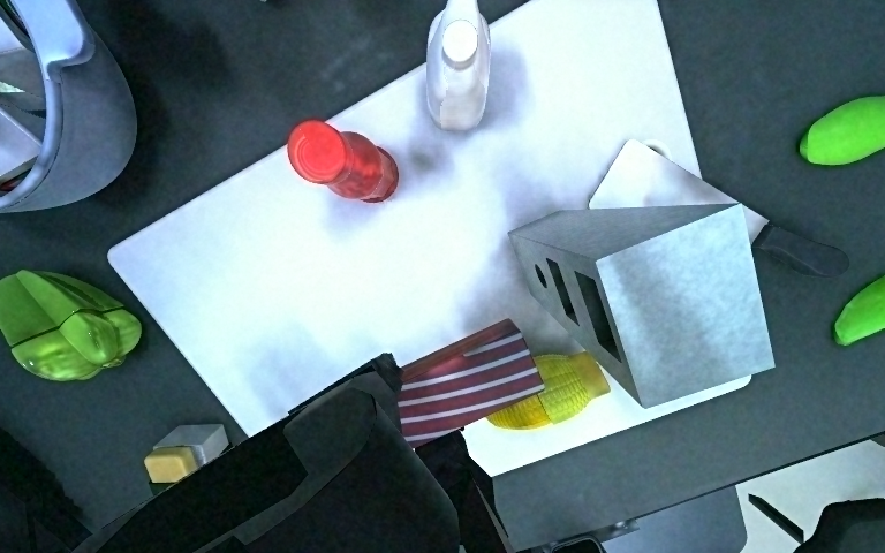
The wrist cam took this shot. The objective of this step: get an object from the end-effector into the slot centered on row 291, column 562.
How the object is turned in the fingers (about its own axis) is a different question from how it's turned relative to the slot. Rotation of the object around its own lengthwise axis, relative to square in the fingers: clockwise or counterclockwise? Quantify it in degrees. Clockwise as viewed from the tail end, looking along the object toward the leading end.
0°
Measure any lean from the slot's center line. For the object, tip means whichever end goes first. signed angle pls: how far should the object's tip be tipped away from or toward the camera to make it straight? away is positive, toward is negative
-3°
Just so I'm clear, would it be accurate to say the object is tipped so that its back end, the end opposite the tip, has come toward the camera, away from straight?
Yes
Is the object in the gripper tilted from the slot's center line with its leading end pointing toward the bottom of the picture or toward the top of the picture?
Up
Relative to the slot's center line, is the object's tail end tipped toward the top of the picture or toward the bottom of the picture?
Down
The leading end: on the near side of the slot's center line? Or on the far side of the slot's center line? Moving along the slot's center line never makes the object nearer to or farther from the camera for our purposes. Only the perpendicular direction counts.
Near side
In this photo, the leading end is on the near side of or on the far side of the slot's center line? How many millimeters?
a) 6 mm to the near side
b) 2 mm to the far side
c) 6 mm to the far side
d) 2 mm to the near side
a
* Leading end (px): [528, 352]
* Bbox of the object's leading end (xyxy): [509, 316, 547, 390]
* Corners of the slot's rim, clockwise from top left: [545, 257], [557, 262], [580, 327], [566, 315]
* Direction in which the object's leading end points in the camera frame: [0.90, -0.43, -0.05]
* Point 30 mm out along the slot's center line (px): [487, 319]
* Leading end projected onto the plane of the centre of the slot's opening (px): [587, 330]
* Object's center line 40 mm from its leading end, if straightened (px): [424, 390]
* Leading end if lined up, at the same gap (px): [509, 311]
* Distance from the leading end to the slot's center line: 17 mm
